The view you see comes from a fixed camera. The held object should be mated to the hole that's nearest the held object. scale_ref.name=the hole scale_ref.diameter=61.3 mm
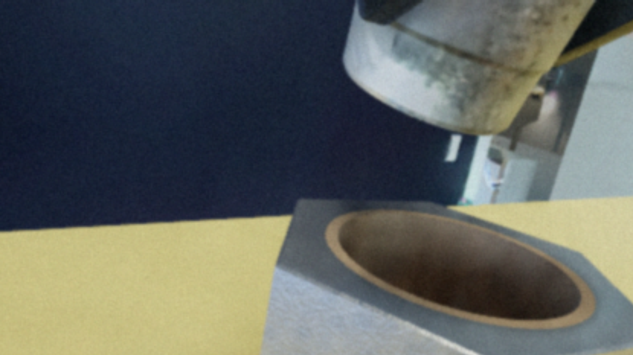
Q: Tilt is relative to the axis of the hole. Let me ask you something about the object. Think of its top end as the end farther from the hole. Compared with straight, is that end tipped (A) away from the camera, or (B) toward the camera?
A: B
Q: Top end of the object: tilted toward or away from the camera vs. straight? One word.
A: toward
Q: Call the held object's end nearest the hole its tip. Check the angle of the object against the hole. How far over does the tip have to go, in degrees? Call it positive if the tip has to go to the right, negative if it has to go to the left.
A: +11°
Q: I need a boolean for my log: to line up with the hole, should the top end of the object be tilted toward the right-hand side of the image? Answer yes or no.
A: no
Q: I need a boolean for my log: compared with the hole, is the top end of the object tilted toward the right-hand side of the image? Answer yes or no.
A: yes
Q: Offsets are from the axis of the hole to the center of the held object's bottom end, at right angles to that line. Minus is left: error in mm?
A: -18.5 mm
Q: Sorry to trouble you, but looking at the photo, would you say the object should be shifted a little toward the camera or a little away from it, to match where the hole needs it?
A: toward
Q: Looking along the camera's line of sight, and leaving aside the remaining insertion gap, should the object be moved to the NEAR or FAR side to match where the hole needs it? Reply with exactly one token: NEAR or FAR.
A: NEAR
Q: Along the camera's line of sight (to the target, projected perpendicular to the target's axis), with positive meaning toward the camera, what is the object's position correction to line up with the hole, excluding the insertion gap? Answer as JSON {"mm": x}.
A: {"mm": 22.9}
